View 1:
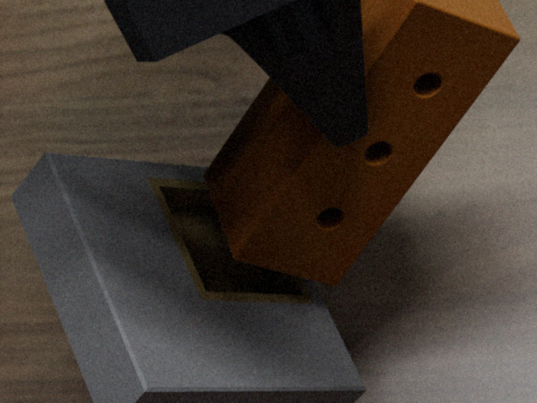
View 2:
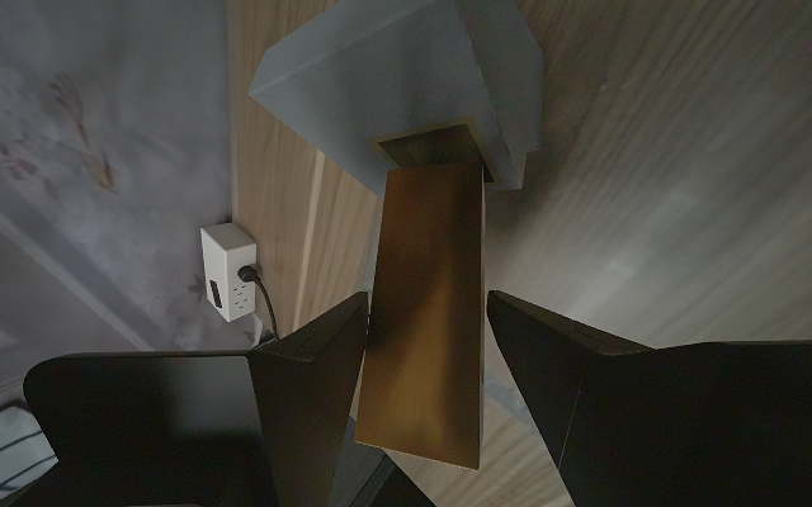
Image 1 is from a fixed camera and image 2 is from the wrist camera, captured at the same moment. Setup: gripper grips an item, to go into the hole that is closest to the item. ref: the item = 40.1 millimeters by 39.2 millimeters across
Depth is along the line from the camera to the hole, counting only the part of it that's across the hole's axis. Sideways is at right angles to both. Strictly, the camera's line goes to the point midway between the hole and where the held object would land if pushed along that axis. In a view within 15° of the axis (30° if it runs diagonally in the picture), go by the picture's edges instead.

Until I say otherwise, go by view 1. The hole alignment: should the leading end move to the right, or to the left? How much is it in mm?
left, 6.8 mm
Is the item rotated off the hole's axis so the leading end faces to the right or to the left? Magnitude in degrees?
right, 6°
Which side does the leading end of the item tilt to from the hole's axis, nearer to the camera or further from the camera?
nearer
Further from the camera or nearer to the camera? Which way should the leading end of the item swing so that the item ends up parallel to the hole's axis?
further
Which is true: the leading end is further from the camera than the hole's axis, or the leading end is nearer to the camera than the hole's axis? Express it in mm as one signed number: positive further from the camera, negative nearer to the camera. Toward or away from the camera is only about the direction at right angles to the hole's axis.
6.8
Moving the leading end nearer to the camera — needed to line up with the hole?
yes
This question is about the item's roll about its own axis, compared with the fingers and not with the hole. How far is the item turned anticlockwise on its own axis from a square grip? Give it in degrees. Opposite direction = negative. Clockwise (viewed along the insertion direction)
19
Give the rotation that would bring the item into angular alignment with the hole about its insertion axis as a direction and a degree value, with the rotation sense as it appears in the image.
anticlockwise 14 deg
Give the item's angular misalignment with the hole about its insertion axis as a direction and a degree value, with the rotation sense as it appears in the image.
clockwise 14 deg
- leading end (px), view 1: [268, 231]
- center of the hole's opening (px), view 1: [231, 240]
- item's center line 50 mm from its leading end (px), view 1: [351, 115]
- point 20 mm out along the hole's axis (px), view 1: [265, 202]
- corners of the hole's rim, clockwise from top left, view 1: [159, 186], [254, 193], [302, 294], [206, 291]
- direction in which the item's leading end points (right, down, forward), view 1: [-0.51, 0.72, 0.48]
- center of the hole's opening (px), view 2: [438, 163]
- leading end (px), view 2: [440, 188]
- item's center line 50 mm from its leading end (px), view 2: [434, 292]
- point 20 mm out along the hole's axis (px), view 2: [429, 202]
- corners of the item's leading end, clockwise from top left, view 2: [387, 169], [482, 159], [485, 205], [412, 209]
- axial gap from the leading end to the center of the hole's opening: 7.7 mm
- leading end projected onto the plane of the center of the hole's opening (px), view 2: [443, 174]
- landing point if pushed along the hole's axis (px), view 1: [255, 245]
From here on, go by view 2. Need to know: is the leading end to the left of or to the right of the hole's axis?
right
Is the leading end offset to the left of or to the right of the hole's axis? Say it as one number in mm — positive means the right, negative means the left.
3.7
